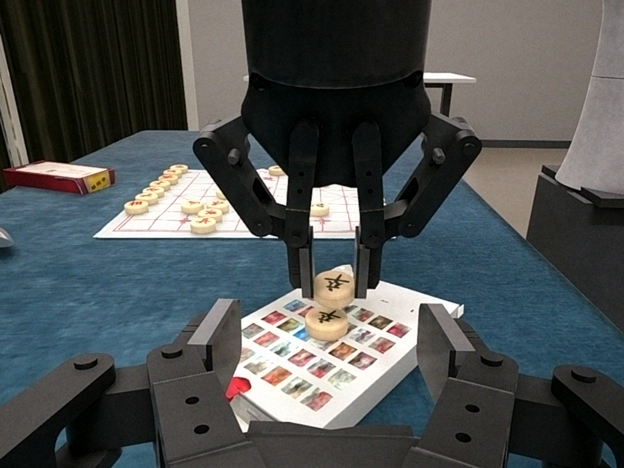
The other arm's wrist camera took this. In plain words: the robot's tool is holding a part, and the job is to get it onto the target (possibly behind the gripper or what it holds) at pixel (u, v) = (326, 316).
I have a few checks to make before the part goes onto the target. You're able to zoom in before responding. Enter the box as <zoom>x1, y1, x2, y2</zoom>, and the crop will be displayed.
<zoom>270, 250, 380, 360</zoom>
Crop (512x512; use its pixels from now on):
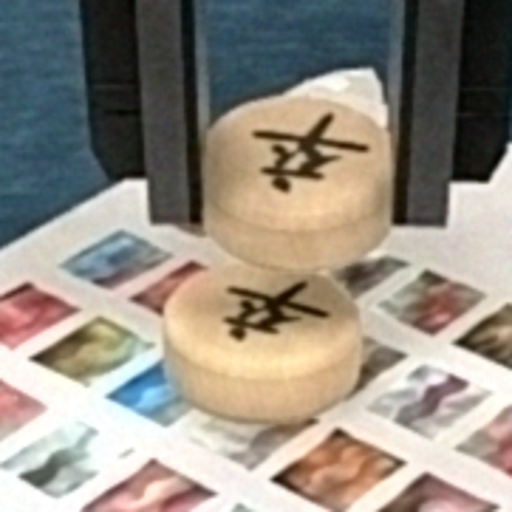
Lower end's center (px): (297, 212)

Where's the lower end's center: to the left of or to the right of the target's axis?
Right

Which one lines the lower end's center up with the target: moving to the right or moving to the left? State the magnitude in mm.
Left, 4 mm
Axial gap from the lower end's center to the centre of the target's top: 11 mm
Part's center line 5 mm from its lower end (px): (297, 182)

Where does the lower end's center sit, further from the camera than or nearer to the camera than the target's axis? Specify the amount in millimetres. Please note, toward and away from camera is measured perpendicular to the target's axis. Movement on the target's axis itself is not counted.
Further, 5 mm

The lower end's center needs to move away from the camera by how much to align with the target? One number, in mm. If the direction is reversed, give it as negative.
-5
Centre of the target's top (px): (262, 307)
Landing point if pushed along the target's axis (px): (295, 289)

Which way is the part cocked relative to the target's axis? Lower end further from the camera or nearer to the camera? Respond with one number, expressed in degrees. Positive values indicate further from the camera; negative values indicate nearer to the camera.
+10

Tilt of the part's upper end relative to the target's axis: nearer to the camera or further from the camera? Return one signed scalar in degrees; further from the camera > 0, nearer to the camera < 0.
-10
